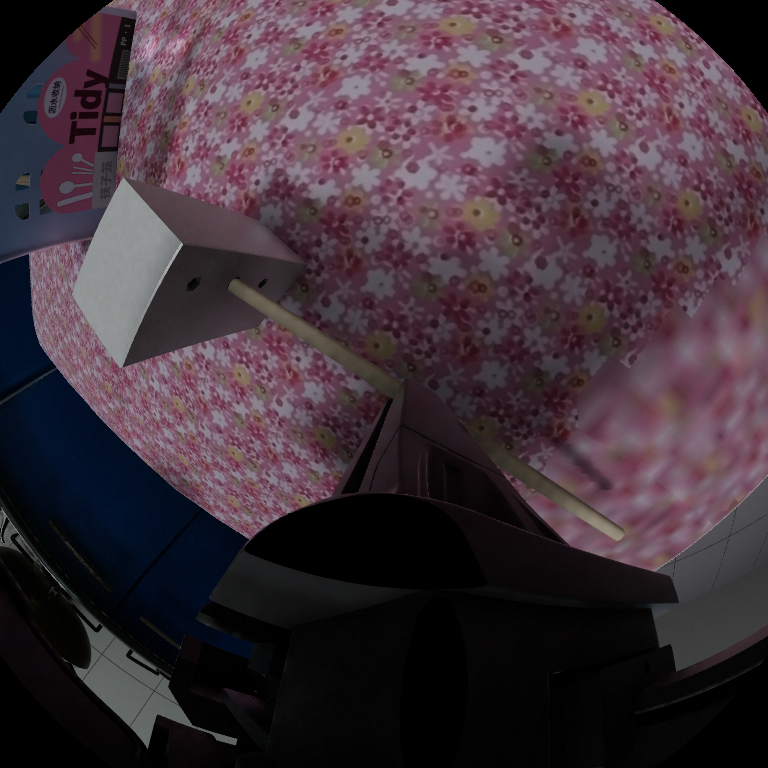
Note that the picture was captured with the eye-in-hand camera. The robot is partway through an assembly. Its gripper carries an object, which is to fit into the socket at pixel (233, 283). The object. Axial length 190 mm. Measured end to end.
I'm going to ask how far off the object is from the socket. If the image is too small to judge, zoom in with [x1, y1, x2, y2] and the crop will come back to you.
[160, 220, 320, 380]
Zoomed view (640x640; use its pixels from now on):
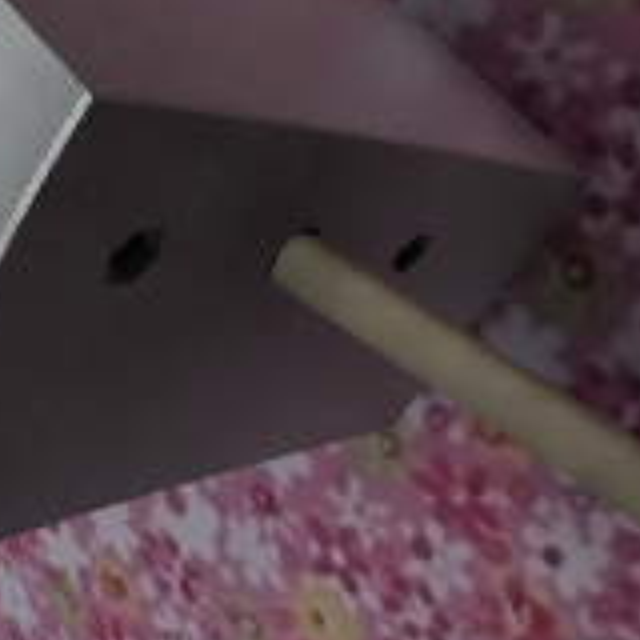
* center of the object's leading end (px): x=289, y=255
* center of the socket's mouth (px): x=294, y=254
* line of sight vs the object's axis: 67 deg
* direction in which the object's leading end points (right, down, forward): [-0.83, -0.54, -0.16]
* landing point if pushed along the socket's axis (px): x=263, y=228
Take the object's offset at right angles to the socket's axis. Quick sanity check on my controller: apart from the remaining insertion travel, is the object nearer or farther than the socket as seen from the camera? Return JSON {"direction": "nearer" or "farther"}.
{"direction": "nearer"}
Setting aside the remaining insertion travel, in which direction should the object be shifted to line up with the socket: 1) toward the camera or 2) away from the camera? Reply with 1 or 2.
2
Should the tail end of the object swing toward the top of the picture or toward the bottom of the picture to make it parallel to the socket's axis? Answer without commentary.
down
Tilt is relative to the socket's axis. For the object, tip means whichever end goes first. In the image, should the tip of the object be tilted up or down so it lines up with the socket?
up
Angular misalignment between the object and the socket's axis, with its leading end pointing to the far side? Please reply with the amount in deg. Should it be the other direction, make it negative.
-1
